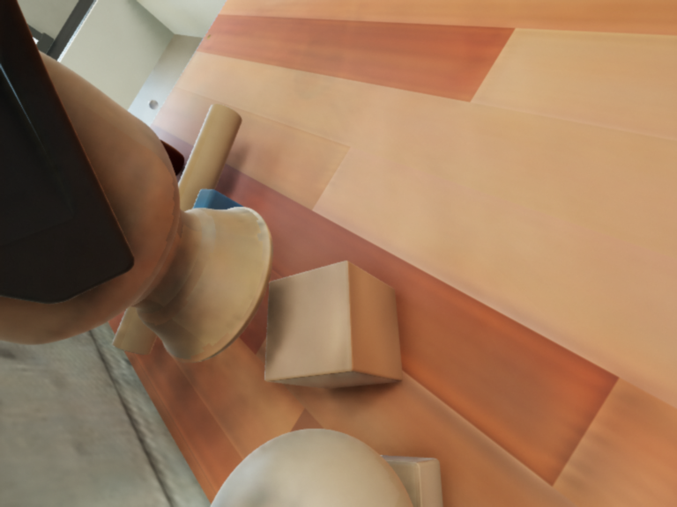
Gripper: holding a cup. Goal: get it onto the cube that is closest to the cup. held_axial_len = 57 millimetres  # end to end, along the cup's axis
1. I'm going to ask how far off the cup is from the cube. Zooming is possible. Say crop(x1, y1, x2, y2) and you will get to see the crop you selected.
crop(90, 130, 410, 450)
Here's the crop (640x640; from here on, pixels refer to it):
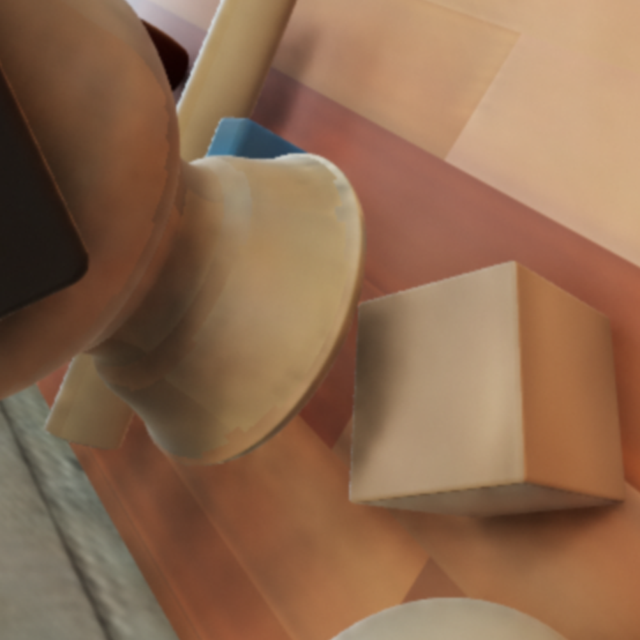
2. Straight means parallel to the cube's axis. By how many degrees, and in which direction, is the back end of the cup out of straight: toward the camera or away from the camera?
4°, away from the camera
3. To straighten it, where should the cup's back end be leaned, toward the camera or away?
It should be leaned toward the camera.
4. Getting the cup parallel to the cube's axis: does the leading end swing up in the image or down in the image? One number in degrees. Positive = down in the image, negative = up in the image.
-3
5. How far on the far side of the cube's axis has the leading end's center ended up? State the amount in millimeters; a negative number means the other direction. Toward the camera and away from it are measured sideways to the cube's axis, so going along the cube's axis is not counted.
15.3
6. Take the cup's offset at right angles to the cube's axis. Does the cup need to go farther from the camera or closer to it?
Closer to the camera, by 15.3 mm.
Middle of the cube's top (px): [431, 381]
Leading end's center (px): [255, 304]
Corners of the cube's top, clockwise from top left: [358, 299], [517, 257], [523, 485], [346, 501]
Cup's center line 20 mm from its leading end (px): [110, 243]
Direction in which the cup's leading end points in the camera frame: [0.58, 0.39, 0.71]
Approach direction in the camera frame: [0.54, 0.33, 0.77]
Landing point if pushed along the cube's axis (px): [359, 342]
